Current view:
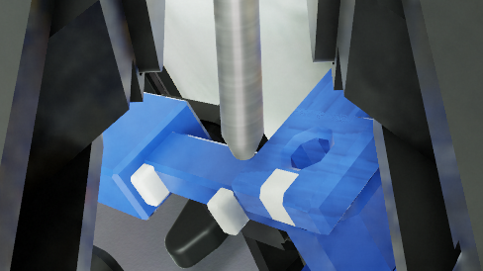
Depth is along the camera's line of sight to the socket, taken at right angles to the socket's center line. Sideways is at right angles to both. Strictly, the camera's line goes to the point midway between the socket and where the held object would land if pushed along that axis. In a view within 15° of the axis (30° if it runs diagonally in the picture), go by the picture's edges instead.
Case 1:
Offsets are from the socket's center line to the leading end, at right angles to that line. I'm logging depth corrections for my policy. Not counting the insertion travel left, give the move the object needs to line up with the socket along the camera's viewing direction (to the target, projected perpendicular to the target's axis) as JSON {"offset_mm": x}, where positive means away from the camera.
{"offset_mm": 5}
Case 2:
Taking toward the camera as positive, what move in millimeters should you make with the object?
-5 mm
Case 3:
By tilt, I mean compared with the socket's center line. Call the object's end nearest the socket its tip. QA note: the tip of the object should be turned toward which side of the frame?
Right
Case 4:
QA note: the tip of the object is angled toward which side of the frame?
Left
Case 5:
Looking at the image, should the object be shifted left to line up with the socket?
No
